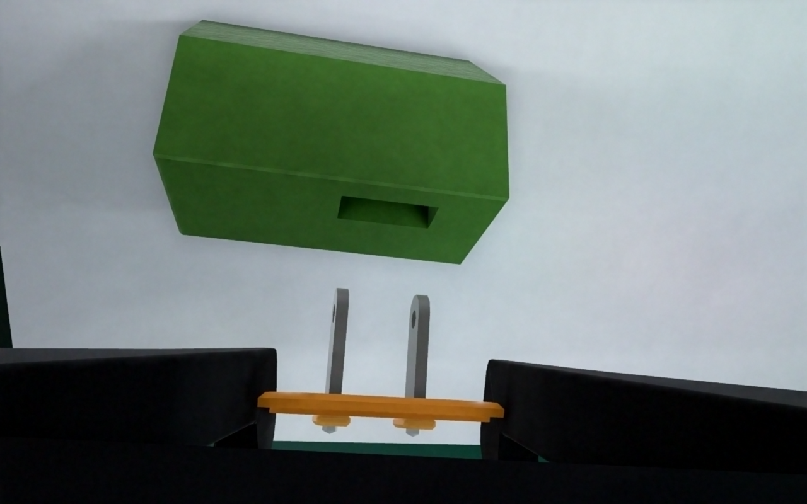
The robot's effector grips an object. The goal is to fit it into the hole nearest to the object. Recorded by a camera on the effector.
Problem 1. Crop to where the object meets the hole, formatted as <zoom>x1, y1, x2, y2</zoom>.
<zoom>180, 30, 600, 450</zoom>
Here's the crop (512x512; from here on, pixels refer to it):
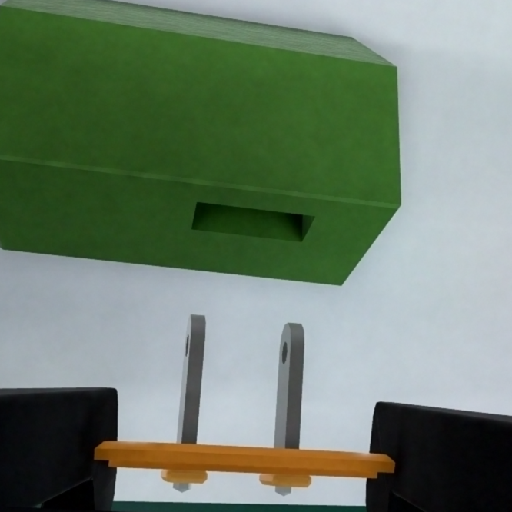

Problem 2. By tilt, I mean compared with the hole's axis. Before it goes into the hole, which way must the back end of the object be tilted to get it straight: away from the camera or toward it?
The back end must be tilted 8.2° toward the camera.

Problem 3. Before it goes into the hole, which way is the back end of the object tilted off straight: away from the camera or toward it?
The back end is tilted 8.2° away from the camera.

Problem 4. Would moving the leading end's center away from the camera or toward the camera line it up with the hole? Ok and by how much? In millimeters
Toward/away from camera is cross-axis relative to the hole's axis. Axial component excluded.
away, 10.3 mm

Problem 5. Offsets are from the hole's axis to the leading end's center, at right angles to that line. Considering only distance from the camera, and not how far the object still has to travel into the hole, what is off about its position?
It is too close to the camera

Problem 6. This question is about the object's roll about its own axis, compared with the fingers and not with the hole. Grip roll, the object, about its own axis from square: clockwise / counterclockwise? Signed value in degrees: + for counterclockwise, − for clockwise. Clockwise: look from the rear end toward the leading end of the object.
-10.1

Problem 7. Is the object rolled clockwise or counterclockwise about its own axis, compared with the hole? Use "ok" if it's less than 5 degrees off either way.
ok

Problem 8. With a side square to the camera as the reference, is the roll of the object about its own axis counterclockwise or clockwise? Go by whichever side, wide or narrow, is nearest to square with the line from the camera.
clockwise
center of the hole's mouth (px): [251, 222]
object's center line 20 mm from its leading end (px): [237, 485]
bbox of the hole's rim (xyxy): [191, 201, 315, 242]
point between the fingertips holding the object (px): [244, 443]
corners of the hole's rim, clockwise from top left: [196, 201], [315, 216], [302, 242], [191, 229]
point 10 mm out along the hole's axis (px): [248, 285]
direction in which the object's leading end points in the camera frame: [0.04, -0.97, 0.25]
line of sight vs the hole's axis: 63.5 degrees
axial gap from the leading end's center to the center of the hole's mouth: 18.7 mm
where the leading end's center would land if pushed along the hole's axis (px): [252, 189]
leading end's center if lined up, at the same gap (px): [245, 344]
